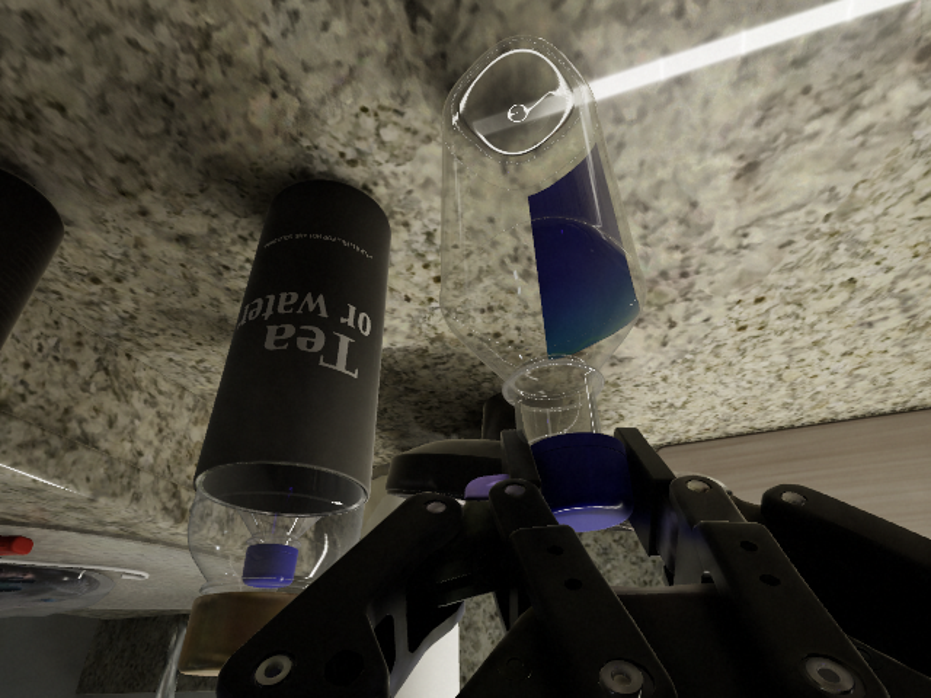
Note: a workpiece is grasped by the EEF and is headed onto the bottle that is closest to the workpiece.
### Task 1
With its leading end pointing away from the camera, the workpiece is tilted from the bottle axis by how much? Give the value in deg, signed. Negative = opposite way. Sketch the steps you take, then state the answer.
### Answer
Leading end at (573, 453)
10 mm back along its center line: (577, 485)
If it were straight, that would be at (577, 486)
The difference has a component of 0.1 px toward the camera
At about 1.15 px/mm, that's 0.1 / 1.15 = 0.1 mm
Its back end leans asin(0.1 / 10) = 1° that way, so its leading end points away from the camera
Final answer: 1
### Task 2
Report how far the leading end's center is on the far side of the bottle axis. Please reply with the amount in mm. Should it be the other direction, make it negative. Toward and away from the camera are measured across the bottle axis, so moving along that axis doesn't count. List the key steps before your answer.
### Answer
Leading end at (573, 453), bottle at (560, 449)
Gap along the axis ≈ 1.0 mm
Pushed straight on, it lands at (572, 450)
Its miss has a component of 1.9 px away from the camera
Scale that way ≈ 1.3 px/mm
Offset = 1.9 / 1.3 = 1.5 mm
Final answer: 1.5
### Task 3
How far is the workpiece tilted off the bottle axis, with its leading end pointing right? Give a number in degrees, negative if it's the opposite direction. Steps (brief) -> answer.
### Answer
Leading end at (573, 453)
10 mm back along its center line: (577, 485)
If it were straight, that would be at (577, 486)
The difference has a component of 0.0 px right
At about 3.53 px/mm, that's 0.0 / 3.53 = 0.0 mm
Its back end leans asin(0.0 / 10) = 0° that way
Final answer: 0
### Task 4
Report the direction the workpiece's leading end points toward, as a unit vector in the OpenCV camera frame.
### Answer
[-0.02, -0.83, 0.56]
